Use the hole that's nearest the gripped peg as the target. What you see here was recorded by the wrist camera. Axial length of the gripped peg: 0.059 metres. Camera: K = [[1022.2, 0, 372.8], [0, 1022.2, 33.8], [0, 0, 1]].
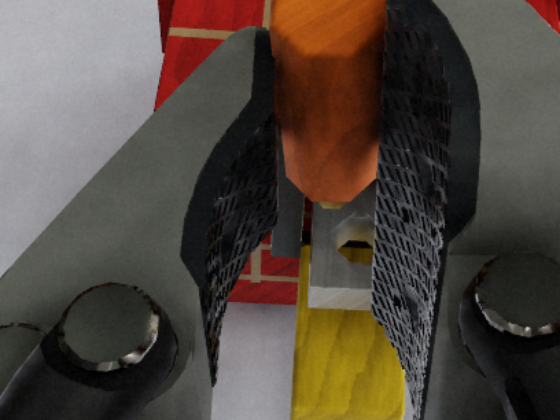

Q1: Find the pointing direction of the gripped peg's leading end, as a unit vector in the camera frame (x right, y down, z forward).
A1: [-0.03, 0.51, 0.86]
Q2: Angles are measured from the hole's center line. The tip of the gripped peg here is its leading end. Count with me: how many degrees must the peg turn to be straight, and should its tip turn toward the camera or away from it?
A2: 12.7 degrees, toward the camera.
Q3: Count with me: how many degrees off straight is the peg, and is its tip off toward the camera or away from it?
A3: 12.7 degrees, away from the camera.
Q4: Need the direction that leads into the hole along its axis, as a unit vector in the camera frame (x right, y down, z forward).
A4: [-0.09, 0.68, 0.73]
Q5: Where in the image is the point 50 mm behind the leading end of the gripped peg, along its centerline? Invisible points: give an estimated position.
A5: x=329, y=44
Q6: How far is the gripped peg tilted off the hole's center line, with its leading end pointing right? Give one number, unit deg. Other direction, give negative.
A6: 2.3
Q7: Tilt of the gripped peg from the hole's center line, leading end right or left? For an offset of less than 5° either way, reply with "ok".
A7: ok
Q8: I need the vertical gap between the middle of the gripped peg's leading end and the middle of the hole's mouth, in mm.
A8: 9.0 mm
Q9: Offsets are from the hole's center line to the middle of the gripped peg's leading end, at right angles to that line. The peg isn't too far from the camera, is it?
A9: Yes, it is.
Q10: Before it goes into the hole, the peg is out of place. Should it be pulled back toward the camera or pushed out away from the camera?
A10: Pulled back
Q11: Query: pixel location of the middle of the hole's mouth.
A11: x=360, y=240
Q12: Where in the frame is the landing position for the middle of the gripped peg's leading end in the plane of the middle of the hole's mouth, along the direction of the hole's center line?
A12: x=329, y=230
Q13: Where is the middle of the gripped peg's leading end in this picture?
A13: x=332, y=199
